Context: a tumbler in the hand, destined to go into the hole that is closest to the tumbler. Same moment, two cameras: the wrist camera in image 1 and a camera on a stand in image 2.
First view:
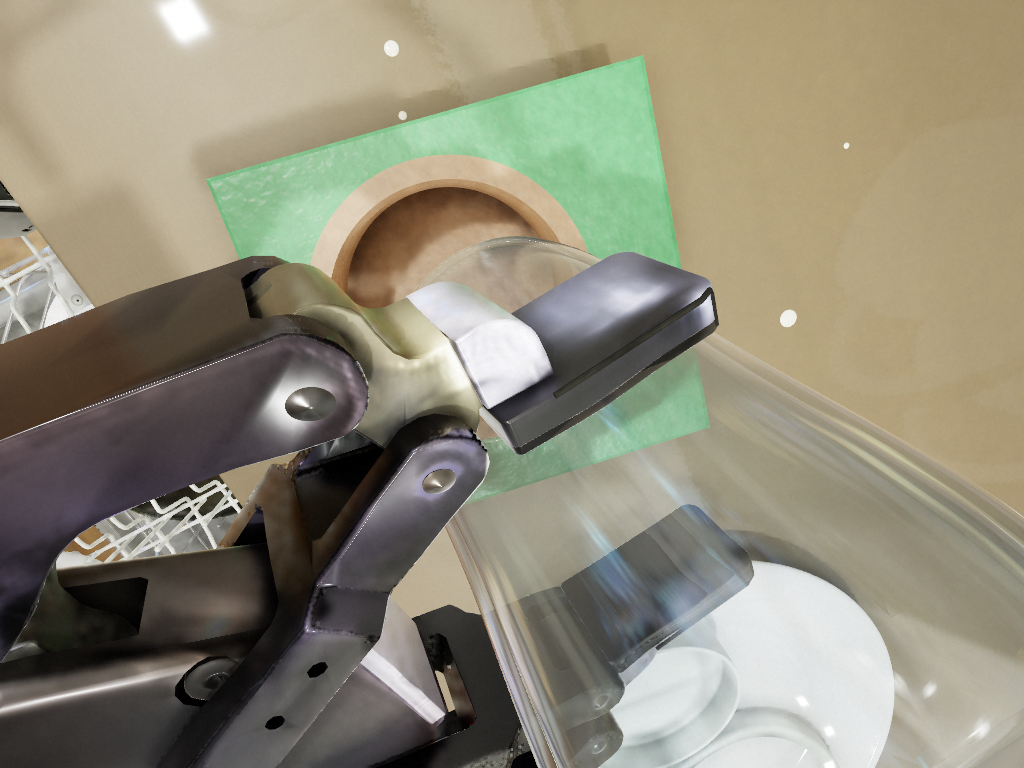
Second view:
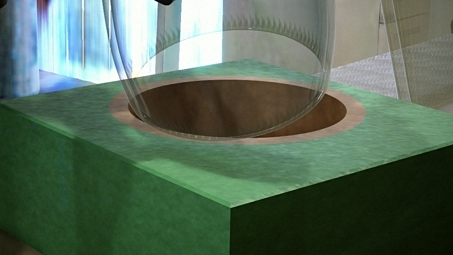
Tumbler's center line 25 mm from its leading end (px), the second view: [220, 11]

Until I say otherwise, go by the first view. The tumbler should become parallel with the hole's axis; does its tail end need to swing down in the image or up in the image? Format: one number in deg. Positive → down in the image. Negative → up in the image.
-14
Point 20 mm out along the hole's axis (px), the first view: [459, 320]
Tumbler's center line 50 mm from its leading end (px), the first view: [593, 453]
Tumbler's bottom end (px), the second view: [228, 80]

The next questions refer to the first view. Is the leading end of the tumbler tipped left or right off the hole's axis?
Left

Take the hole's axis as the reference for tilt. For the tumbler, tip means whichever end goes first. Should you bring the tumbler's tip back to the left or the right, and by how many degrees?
The right, 15°
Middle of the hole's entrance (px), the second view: [237, 105]
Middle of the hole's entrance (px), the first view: [456, 309]
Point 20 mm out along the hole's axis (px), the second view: [238, 46]
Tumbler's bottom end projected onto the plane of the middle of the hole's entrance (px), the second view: [227, 118]

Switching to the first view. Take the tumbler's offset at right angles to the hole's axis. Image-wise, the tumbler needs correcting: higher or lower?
Higher

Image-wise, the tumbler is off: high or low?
Low
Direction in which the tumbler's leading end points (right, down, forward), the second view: [0.09, 0.80, 0.59]

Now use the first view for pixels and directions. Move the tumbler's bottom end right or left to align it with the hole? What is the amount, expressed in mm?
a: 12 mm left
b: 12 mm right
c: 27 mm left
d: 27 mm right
a

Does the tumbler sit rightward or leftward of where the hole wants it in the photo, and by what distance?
Rightward, 12 mm
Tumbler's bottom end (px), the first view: [504, 348]
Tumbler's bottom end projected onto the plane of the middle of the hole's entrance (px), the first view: [499, 339]
